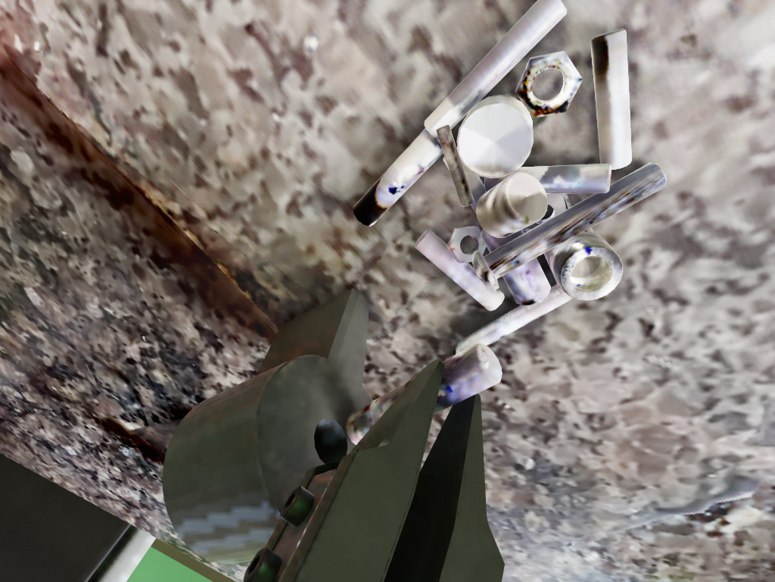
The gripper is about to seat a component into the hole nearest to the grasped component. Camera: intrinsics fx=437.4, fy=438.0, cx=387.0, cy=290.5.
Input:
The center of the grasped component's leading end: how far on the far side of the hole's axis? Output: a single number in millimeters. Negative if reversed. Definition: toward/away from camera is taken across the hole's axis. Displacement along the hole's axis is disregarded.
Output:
9.7
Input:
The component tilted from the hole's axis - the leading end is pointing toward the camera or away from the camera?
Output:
away
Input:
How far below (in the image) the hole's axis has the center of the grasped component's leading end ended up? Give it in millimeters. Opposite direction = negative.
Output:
-0.8
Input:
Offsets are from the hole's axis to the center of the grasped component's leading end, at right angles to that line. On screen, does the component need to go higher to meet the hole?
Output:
No
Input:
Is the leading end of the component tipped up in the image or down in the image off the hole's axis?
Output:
down
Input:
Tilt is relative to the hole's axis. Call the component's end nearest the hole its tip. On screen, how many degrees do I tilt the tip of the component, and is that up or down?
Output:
7°, up
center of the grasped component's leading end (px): (358, 430)
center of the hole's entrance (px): (331, 442)
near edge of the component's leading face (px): (345, 434)
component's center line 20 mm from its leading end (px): (410, 403)
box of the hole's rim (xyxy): [314, 418, 347, 467]
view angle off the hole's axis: 48°
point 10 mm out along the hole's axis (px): (360, 433)
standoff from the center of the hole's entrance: 1.6 mm
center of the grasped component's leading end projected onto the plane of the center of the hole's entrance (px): (353, 431)
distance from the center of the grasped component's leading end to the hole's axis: 9.8 mm
